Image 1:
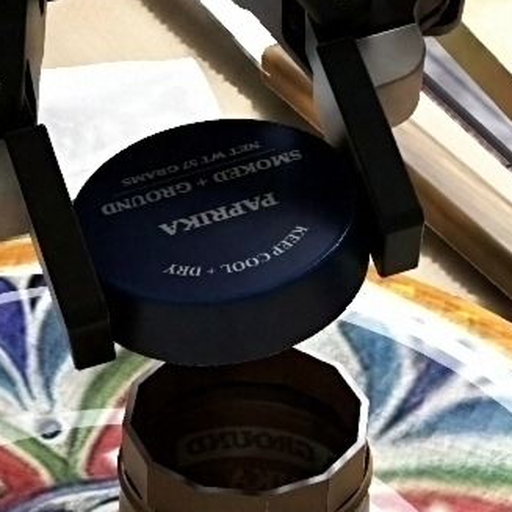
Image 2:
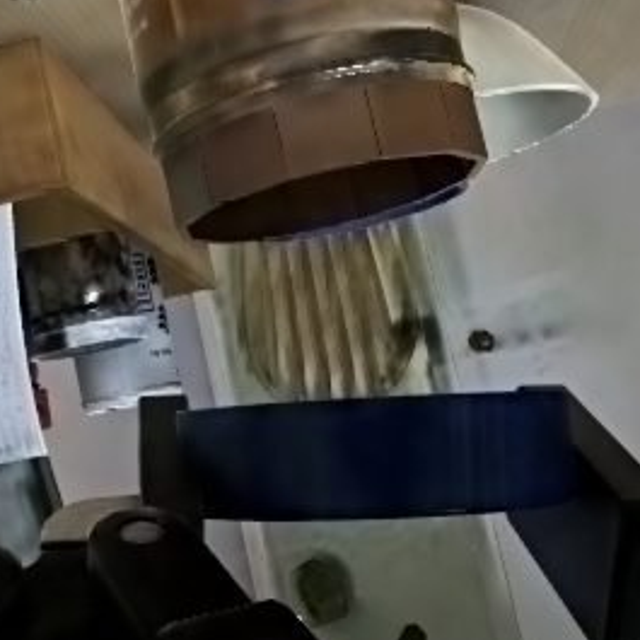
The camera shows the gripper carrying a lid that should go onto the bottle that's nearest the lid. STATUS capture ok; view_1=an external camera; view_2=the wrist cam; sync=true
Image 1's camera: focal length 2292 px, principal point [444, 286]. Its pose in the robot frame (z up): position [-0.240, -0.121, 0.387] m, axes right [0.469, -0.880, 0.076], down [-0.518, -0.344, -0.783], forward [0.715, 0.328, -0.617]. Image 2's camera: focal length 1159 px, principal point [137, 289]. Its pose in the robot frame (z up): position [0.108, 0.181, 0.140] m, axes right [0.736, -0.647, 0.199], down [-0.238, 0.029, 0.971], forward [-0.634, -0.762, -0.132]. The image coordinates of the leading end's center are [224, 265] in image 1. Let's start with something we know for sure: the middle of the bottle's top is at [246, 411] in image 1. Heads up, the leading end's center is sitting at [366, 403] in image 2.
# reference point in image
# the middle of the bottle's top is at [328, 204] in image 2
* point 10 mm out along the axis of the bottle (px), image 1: [248, 369]
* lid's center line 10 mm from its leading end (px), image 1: [217, 221]
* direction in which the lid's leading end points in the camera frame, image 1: [0.07, 0.75, 0.66]
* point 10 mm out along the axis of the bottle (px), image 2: [344, 272]
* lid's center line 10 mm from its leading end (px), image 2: [371, 479]
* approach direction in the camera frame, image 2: [-0.20, -0.97, 0.13]
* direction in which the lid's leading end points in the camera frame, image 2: [-0.05, -0.99, 0.13]
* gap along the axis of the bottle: 28 mm
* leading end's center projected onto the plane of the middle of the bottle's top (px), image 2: [319, 196]
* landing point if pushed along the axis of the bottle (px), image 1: [222, 389]

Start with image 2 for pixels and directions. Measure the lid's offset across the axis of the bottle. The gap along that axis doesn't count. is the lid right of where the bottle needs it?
no

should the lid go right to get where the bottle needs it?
yes

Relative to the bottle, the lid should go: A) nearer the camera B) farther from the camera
B

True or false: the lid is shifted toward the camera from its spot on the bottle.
True
